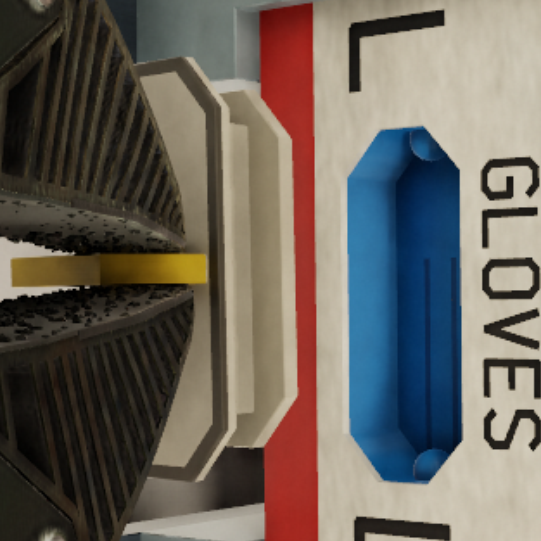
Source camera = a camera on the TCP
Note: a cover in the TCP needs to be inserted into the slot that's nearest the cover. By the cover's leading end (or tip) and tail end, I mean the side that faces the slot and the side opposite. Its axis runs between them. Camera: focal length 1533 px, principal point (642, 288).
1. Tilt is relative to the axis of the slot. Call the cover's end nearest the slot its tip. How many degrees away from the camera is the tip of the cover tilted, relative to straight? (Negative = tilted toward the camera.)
-3.3°
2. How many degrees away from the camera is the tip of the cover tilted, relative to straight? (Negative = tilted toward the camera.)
-3.3°
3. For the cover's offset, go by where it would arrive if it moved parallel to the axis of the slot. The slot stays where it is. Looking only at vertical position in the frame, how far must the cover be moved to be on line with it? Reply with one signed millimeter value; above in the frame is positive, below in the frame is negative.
-5.4 mm
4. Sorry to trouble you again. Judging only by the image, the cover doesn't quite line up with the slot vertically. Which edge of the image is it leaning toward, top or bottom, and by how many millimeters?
Top, 5.4 mm
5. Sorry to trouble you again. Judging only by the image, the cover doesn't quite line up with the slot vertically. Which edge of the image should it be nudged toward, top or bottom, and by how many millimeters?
Bottom, 5.4 mm
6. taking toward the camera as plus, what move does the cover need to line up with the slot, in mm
-1.9 mm
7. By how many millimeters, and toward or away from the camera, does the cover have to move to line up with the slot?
1.9 mm away from the camera.
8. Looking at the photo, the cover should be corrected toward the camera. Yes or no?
No
